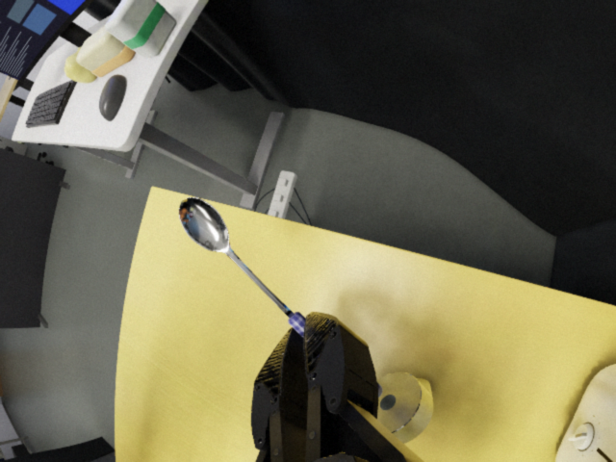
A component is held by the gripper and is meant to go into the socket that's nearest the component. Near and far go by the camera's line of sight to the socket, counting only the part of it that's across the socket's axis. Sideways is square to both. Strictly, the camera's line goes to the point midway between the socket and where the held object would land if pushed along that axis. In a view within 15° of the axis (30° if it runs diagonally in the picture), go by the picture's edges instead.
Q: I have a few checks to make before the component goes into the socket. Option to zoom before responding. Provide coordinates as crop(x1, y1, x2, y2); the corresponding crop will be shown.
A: crop(340, 340, 440, 440)
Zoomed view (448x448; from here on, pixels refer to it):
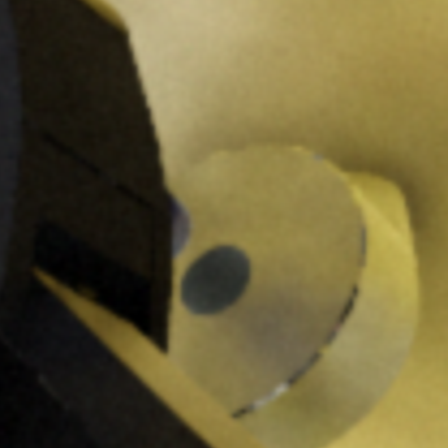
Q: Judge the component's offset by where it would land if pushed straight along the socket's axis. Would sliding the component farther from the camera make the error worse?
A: Yes
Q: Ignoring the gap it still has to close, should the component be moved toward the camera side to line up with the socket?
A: Yes
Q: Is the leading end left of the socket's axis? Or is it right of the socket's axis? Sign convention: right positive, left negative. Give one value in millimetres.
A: 0
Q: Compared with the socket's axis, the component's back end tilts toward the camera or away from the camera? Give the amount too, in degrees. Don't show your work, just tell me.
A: 9° away
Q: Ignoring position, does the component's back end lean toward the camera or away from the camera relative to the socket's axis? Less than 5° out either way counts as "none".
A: Away
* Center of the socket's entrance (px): (214,280)
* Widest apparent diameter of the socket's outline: 82 px
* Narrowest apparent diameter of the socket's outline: 59 px
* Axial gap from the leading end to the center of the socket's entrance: 8 mm
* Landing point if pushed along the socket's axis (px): (195,265)
